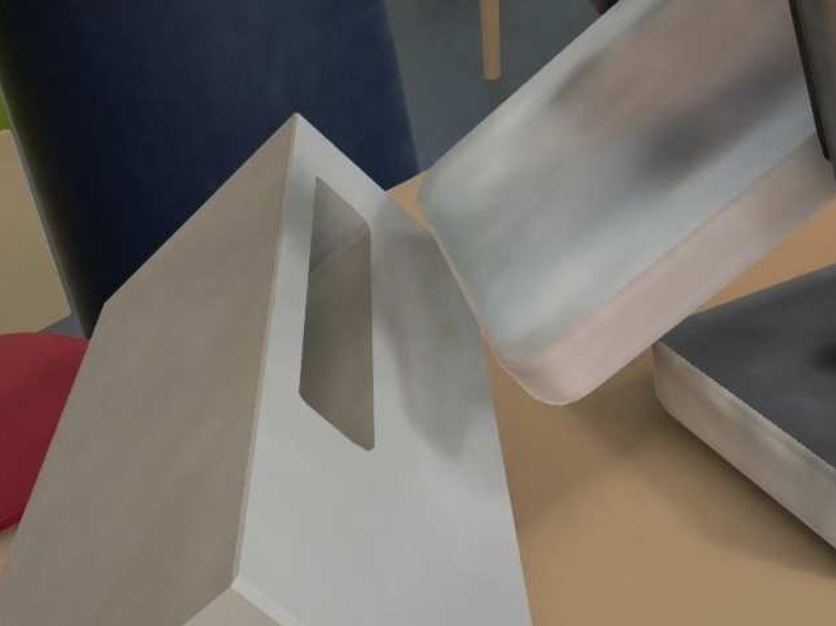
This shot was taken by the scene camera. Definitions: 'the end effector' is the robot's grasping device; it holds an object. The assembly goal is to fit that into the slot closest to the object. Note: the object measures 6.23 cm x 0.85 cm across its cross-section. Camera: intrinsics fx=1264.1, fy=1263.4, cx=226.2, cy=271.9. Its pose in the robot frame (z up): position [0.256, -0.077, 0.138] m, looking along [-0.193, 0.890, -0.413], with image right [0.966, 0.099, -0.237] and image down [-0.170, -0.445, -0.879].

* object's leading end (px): (467, 288)
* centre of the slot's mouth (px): (340, 294)
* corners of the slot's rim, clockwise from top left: (316, 174), (370, 222), (374, 460), (298, 397)
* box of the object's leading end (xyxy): [409, 193, 540, 411]
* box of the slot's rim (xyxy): [298, 174, 374, 460]
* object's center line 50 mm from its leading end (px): (778, 27)
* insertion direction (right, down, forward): [-0.66, 0.64, 0.39]
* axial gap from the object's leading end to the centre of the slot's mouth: 12.4 mm
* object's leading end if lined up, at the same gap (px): (406, 234)
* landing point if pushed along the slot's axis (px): (400, 345)

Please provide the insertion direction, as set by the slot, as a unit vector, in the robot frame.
[-0.83, 0.00, -0.56]

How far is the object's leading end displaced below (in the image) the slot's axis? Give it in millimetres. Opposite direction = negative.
+10.6

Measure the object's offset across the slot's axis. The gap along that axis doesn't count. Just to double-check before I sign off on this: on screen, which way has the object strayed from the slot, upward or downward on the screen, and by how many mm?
Downward, 10.6 mm

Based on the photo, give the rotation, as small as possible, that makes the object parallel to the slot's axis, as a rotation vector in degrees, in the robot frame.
[4, -4, -6]

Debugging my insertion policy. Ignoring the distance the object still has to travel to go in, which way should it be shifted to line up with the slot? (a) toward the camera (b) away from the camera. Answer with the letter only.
a

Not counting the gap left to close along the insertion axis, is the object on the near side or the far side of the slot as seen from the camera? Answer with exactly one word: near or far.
far

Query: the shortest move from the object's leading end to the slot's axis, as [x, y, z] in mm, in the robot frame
[-6.4, -0.2, 9.4]

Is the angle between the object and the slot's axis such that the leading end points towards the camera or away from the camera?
towards

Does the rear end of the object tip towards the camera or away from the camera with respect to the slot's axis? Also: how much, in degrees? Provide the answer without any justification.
away, 8.2 deg

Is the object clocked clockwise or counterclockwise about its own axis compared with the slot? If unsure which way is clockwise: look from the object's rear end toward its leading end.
counterclockwise

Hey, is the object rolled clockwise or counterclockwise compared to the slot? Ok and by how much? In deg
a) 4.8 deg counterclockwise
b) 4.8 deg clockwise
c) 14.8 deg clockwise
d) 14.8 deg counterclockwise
a
